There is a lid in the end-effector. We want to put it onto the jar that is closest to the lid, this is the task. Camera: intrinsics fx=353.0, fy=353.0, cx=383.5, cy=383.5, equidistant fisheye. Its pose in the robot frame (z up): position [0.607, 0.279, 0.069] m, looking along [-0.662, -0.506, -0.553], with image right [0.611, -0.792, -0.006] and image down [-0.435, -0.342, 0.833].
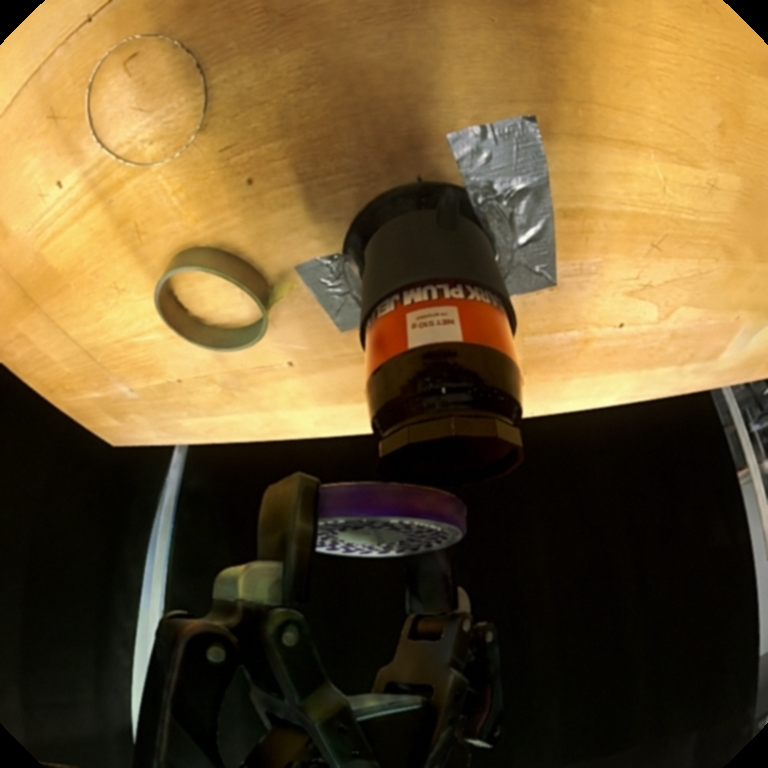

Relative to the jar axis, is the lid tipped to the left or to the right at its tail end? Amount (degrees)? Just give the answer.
Right, 1 degree
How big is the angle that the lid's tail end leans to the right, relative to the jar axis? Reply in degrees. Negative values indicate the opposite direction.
+1
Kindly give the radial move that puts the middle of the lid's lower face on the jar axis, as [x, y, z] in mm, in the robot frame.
[13.9, -28.4, 0.0]
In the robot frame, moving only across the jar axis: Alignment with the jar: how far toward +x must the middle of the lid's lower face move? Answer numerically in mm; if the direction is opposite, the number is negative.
+13.9
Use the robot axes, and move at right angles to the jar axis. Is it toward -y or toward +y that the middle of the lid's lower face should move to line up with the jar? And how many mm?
-y, 28.4 mm
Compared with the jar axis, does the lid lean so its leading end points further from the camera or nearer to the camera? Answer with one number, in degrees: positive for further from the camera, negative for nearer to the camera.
+4
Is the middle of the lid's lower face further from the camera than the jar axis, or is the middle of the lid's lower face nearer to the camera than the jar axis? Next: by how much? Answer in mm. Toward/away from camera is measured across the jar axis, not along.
Nearer, 8.9 mm
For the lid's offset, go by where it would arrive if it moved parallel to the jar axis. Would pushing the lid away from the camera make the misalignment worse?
No
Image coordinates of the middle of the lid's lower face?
[372, 516]
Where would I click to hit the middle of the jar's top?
[451, 467]
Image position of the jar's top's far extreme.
[445, 488]
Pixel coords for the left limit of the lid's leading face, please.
[283, 515]
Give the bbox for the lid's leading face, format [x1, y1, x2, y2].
[278, 481, 465, 537]
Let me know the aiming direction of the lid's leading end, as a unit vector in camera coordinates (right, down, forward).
[-0.01, -0.79, 0.62]
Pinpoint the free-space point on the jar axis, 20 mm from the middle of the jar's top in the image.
[454, 515]
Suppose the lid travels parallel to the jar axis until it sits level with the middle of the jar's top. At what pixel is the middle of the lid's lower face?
[373, 462]
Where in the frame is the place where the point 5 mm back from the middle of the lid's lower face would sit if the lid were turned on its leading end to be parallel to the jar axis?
[371, 529]
